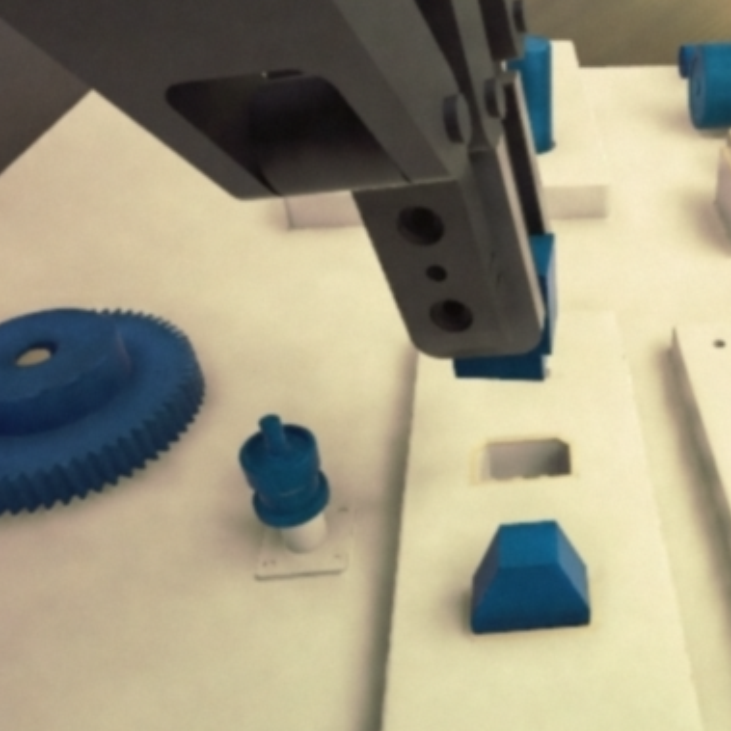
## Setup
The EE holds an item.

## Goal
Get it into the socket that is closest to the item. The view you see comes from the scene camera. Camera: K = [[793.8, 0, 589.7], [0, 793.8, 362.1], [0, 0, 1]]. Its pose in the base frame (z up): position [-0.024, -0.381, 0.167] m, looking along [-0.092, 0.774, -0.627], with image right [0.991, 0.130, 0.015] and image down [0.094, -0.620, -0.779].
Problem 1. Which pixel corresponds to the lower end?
(502, 365)
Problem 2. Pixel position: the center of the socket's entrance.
(522, 458)
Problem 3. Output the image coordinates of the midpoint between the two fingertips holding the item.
(482, 276)
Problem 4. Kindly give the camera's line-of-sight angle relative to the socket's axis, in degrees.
44.4°
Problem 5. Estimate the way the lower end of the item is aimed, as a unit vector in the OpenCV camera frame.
[0.01, 0.73, 0.68]
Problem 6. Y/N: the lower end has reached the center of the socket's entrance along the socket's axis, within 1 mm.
No
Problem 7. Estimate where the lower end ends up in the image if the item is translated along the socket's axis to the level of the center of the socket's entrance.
(509, 465)
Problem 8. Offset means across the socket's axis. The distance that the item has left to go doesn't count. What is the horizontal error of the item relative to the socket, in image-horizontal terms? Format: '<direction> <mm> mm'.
left 2.9 mm
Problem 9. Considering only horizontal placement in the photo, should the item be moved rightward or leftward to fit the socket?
It should be moved rightward.
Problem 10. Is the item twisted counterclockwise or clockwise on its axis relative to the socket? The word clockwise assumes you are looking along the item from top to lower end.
Clockwise
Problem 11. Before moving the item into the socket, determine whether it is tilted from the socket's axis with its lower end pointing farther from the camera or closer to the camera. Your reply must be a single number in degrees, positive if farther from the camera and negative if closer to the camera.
3.9
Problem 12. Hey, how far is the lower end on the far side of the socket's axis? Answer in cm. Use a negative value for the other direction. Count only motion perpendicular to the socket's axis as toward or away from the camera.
-0.18
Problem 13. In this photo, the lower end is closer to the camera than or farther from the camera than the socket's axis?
Closer
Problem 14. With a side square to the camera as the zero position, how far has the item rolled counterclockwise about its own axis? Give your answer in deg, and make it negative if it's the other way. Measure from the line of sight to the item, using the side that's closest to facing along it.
-12.4
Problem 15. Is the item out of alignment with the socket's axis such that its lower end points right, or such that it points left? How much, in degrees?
Right, 1.8°
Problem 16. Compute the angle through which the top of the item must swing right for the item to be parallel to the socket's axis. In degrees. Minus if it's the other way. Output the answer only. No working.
1.8
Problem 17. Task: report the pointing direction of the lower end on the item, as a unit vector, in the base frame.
[0.01, 0.07, -1.00]
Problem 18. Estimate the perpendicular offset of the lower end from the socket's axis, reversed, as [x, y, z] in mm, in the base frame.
[2.4, 2.5, 0.0]
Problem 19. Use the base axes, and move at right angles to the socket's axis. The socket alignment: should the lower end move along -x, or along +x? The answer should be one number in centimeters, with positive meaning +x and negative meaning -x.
0.24
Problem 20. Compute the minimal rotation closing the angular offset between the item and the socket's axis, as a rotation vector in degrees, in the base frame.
[-4, 1, 0]
